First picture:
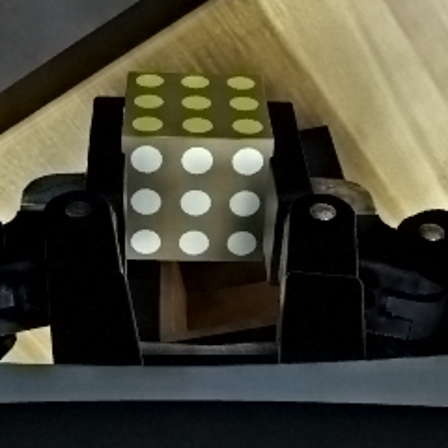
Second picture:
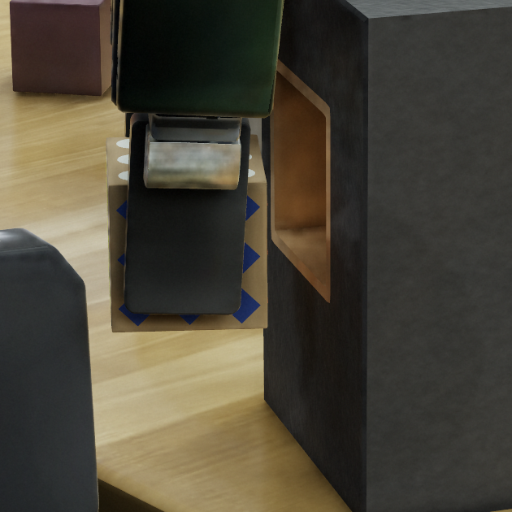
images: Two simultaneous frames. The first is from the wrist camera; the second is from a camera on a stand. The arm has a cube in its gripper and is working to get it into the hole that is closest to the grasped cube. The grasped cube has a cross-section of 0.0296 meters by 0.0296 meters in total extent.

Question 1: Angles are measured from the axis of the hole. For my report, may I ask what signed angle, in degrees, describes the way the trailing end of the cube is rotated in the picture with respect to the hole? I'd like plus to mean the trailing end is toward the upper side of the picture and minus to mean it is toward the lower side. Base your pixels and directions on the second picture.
+4°

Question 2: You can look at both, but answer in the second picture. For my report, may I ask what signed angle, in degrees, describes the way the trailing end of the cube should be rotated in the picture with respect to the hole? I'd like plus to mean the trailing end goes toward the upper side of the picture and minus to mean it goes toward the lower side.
-4°

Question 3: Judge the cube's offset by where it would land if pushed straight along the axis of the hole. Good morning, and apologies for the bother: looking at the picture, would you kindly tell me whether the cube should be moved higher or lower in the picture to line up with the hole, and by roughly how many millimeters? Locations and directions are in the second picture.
Higher, by 9.7 mm

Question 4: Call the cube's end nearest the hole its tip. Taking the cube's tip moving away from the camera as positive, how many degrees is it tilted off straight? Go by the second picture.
-12°

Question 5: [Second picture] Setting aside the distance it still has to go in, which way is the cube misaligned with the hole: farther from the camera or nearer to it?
Nearer

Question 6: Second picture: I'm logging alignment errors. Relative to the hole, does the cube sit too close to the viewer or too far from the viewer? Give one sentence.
It sits too close to the viewer.

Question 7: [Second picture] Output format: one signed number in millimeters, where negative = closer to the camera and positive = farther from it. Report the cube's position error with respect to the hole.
-7.7
